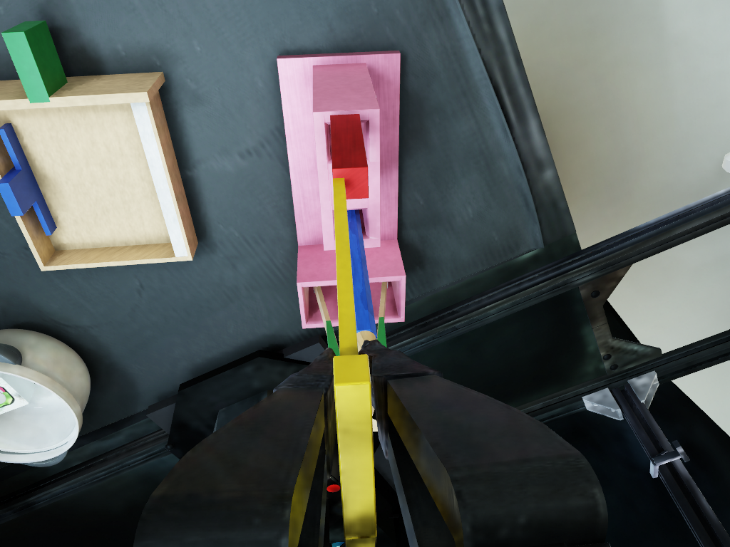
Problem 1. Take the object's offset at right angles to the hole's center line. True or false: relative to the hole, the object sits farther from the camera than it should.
False
